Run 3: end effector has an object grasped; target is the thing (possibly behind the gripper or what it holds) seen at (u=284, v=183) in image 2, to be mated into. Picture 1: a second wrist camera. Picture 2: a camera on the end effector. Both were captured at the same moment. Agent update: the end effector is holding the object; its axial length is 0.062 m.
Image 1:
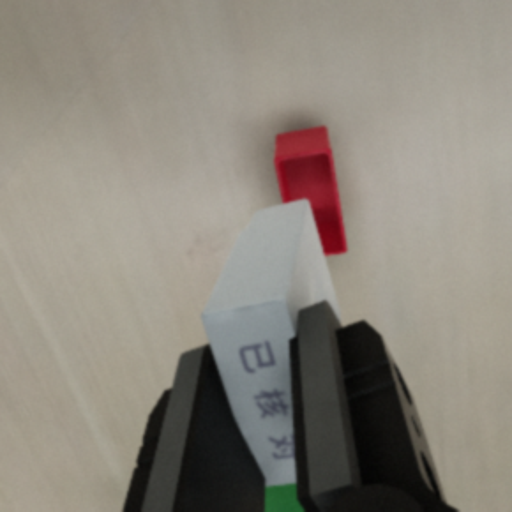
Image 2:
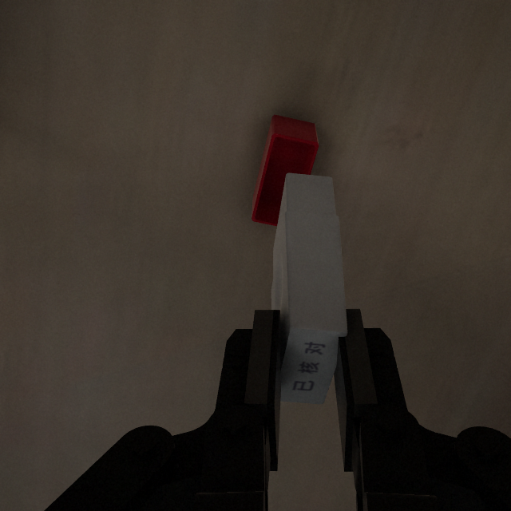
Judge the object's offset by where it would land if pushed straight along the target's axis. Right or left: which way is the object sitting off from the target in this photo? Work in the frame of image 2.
right
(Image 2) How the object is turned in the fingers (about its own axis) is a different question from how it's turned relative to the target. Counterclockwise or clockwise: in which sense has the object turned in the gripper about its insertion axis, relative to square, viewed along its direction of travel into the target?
Clockwise
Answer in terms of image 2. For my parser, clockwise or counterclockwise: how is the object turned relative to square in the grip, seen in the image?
clockwise
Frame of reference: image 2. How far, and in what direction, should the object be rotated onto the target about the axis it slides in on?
6 degrees clockwise
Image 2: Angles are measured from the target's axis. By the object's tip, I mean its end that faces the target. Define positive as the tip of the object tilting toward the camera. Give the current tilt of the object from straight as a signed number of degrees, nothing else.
13
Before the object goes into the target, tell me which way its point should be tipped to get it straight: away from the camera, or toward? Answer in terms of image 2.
Away
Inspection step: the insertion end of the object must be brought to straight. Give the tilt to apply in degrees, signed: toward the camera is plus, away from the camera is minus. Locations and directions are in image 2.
-13°
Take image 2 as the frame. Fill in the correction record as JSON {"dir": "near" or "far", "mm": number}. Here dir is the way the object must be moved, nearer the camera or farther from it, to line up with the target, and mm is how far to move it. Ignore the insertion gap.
{"dir": "far", "mm": 1}
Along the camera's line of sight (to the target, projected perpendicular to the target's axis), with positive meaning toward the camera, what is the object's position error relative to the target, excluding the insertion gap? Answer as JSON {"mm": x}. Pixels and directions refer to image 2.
{"mm": 1}
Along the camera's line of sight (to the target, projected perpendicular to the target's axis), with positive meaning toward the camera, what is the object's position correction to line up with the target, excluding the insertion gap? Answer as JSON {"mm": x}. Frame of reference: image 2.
{"mm": -1}
